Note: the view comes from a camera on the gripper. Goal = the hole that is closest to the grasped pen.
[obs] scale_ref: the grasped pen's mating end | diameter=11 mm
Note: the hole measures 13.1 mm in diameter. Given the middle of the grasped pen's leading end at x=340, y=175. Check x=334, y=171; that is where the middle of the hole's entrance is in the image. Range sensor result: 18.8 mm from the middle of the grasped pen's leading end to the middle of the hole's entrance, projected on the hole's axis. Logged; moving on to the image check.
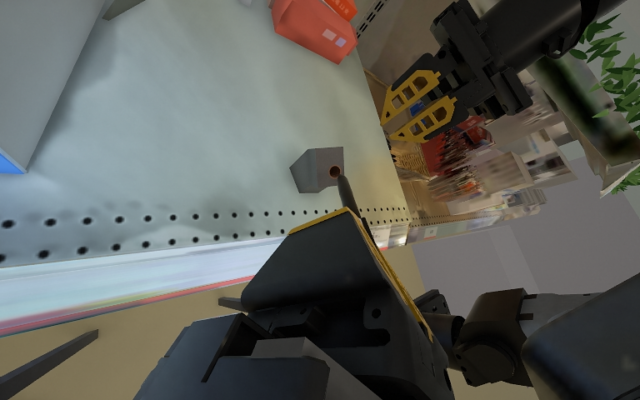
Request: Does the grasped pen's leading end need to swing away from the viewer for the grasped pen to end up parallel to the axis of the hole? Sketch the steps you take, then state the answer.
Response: Leading end at x=340, y=175
50 mm back along its center line: x=346, y=195
If it were straight, that would be at x=365, y=181
The difference has a component of 12.5 px toward the viewer
At about 1.05 px/mm, that's 12.5 / 1.05 = 11.9 mm
Its tail end leans asin(11.9 / 50) = 14° that way, so its leading end points away from the viewer
Answer: no
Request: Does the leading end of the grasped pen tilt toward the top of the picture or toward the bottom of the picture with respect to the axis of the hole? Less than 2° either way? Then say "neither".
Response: up
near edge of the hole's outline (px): x=329, y=170
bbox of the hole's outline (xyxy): [329, 166, 340, 177]
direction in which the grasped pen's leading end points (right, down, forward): [-0.02, -0.44, 0.90]
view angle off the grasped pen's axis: 20°
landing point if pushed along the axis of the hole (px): x=333, y=173
